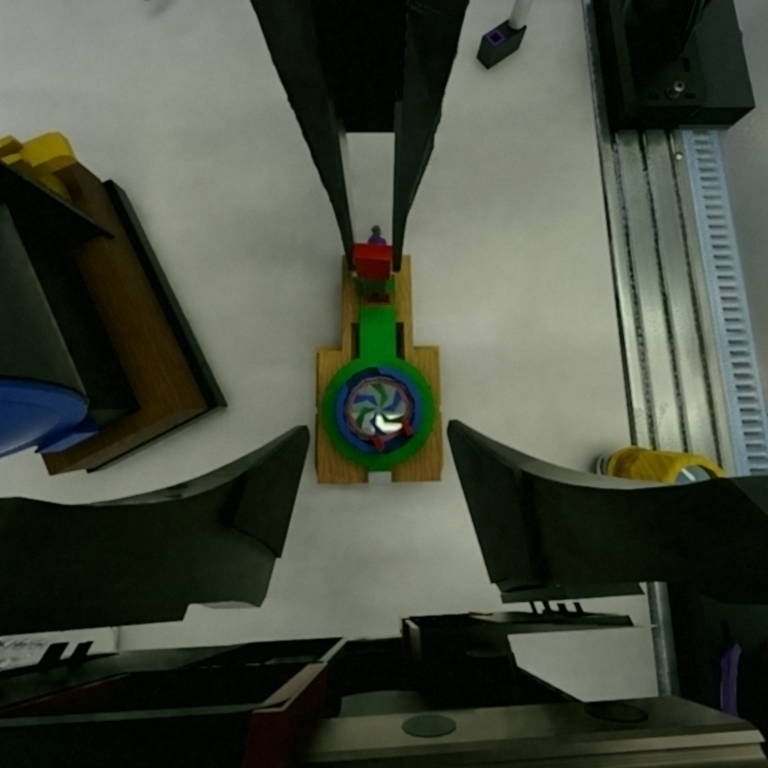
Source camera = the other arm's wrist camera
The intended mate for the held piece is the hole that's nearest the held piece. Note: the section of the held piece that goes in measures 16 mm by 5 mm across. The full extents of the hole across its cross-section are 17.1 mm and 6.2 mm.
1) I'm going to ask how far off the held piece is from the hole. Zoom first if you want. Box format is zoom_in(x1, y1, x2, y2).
zoom_in(340, 230, 440, 330)
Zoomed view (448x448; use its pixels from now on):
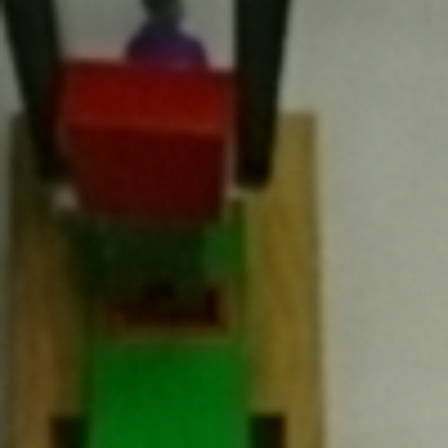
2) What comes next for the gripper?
Tilt the held piece's back end 2.4° towards the camera, pivoting on its leading end. Roll it 5.9° counterclockwise, as seen from its back end. Move the held piece 1 mm right. Then slide it straight in.
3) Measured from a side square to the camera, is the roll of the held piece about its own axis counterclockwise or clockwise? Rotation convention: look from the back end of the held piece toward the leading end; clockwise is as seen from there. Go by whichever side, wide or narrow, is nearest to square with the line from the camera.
Clockwise
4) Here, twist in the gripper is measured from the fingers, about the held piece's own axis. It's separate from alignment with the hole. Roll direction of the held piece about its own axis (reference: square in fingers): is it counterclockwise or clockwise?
Clockwise
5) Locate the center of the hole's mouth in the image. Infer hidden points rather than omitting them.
(166, 307)
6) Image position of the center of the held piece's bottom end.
(161, 301)
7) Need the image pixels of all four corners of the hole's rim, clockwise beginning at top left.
(115, 290), (216, 289), (217, 325), (116, 326)
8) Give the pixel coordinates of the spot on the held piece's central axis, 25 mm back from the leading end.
(155, 218)
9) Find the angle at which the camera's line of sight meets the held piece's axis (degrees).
28.1
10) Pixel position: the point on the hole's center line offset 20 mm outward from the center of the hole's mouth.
(165, 249)
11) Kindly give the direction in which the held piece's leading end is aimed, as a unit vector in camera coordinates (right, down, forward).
[0.00, 0.15, 0.99]
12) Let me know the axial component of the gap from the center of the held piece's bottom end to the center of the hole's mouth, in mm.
2
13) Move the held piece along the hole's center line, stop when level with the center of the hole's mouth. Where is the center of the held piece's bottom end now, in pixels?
(161, 307)
